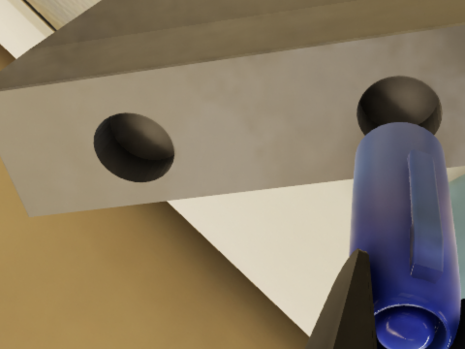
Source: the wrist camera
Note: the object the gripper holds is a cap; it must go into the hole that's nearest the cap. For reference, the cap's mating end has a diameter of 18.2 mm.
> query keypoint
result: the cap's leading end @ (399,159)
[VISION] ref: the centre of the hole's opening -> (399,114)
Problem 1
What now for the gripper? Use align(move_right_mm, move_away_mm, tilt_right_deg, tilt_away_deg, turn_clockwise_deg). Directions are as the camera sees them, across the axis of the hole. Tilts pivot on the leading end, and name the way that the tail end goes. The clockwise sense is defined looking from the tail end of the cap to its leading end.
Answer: align(0.3, 7.2, 0, 0, 0)
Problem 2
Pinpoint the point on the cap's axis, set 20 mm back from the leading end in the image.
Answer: (402,223)
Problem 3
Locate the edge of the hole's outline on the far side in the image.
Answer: (400,151)
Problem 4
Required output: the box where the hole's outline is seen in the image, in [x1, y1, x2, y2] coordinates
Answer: [356, 75, 442, 151]
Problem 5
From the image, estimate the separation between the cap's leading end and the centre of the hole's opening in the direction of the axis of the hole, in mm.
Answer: 31
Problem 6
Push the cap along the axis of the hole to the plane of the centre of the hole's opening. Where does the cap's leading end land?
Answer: (397,89)
